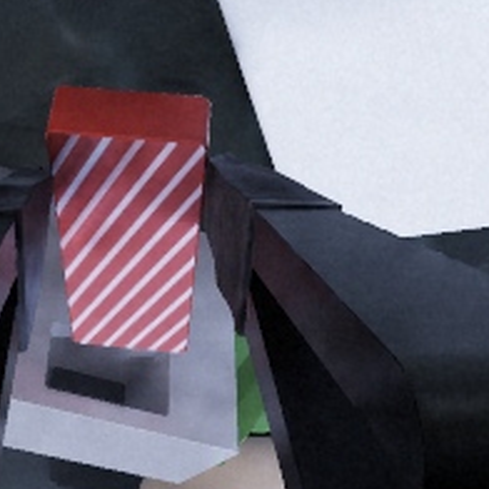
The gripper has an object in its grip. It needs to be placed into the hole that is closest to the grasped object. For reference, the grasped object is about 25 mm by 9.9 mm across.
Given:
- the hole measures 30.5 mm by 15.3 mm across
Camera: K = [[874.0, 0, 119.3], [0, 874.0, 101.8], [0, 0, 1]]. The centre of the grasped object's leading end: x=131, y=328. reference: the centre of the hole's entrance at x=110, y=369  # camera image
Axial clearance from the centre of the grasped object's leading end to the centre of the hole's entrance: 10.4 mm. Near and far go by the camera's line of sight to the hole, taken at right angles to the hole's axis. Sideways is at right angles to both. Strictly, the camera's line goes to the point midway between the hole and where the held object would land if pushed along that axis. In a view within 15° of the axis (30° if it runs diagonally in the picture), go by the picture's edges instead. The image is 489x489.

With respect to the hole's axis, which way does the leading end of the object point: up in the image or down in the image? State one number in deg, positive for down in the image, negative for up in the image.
19

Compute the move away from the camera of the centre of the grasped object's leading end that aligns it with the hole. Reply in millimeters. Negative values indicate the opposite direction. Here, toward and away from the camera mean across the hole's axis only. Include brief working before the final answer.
Leading end at x=131, y=328, hole at x=110, y=369
Gap along the axis ≈ 10.4 mm
Pushed straight in, it lands at x=110, y=345
Its miss has a component of 14.5 px away from the camera
Scale that way ≈ 3.71 px/mm
Offset = 14.5 / 3.71 = 3.9 mm
So: -3.9

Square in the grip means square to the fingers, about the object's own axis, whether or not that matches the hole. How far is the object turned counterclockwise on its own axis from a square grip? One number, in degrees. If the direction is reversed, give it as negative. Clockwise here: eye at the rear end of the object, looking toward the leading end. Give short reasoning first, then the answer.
Across its leading end, its midline runs from x=75, y=322 to x=187, y=333
Square in the fingers, that would run from x=75, y=328 to x=187, y=327
So it's rolled about 7° clockwise
So: -7

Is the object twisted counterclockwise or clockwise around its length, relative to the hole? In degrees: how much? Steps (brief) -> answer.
Across its leading end, its midline runs from x=75, y=322 to x=187, y=333
Matched to the hole, that would run from x=75, y=325 to x=187, y=330
So it's rolled about 3° clockwise
So: Clockwise, 3 degrees

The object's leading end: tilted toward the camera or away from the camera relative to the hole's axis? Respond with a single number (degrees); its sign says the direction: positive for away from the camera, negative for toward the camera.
20

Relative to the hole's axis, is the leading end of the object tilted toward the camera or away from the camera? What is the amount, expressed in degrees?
Away, 20 degrees

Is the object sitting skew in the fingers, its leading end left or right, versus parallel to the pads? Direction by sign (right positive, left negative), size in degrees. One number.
1

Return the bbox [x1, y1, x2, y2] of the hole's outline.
[44, 321, 169, 417]

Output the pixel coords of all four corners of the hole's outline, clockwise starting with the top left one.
x=51, y=321, x=169, y=352, x=168, y=417, x=44, y=387

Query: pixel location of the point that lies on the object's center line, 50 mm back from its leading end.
x=130, y=204

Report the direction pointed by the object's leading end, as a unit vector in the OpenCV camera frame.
[0.02, 0.64, 0.77]

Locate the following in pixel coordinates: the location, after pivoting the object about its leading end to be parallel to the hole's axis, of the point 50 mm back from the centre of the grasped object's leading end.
x=257, y=225
